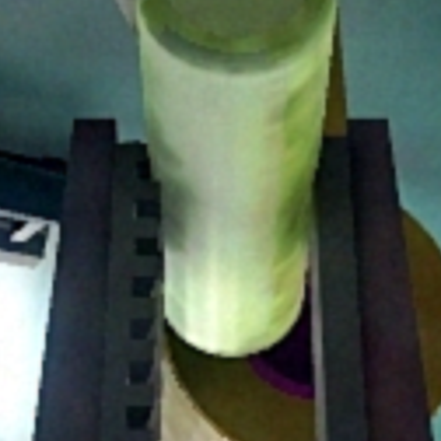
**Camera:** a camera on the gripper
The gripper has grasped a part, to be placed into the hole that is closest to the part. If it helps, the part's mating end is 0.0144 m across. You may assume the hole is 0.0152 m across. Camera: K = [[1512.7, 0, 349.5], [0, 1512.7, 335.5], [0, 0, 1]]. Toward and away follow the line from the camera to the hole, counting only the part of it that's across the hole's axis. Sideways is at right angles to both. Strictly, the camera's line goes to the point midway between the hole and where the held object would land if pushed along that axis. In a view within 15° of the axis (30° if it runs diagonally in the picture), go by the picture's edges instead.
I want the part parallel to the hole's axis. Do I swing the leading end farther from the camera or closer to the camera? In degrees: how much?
Farther, 4.7°
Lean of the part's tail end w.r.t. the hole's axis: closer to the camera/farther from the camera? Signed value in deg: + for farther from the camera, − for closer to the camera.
4.7
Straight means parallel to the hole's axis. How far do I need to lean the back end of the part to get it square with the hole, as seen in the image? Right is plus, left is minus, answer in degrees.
9.1°
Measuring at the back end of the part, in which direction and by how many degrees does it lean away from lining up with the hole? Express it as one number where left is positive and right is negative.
+9.1°
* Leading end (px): (231, 295)
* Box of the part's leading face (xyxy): [160, 233, 302, 360]
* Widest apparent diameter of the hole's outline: 144 px
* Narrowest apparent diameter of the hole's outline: 134 px
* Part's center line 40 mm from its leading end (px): (235, 70)
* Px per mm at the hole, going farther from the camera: 8.9
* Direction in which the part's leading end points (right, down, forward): [-0.08, 0.42, 0.91]
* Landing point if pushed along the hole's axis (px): (227, 308)
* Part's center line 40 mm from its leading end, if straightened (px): (292, 136)
